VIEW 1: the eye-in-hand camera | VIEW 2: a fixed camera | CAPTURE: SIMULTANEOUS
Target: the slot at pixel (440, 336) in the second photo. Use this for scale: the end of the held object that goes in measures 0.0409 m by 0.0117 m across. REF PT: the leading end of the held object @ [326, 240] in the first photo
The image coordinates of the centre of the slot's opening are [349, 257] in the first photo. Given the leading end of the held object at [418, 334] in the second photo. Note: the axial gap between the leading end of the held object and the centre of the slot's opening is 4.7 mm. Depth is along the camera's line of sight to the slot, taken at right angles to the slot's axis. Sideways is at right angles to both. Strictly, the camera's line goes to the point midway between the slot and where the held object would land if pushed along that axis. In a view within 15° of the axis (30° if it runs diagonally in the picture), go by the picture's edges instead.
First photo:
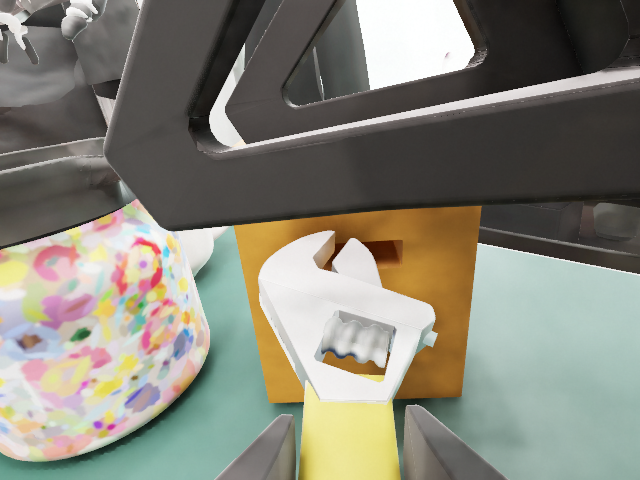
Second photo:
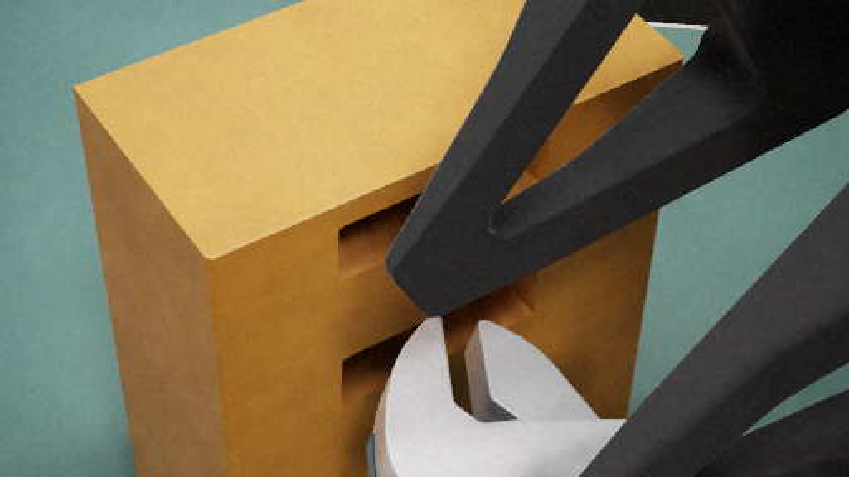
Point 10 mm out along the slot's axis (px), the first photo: [350, 269]
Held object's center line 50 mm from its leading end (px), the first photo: [322, 358]
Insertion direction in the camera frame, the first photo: [0.04, -0.42, 0.91]
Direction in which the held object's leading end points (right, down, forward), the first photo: [0.04, -0.61, 0.79]
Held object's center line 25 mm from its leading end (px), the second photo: [495, 452]
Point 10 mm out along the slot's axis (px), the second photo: [472, 373]
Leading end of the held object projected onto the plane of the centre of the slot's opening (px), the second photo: [403, 317]
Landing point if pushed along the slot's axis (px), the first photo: [327, 235]
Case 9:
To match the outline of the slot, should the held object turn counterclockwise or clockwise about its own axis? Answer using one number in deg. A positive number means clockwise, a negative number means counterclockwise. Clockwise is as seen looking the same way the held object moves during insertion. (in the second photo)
-6
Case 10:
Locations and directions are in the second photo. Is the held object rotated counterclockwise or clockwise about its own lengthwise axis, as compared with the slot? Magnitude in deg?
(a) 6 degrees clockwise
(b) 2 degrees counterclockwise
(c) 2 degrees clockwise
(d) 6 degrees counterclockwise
a
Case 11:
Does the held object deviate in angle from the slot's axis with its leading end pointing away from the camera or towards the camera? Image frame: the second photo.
Towards
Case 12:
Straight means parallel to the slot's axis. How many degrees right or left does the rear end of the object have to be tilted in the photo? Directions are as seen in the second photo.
7° right.
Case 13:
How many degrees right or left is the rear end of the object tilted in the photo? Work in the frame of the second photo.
7° left.
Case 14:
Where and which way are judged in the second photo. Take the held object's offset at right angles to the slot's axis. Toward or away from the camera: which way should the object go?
Away from the camera
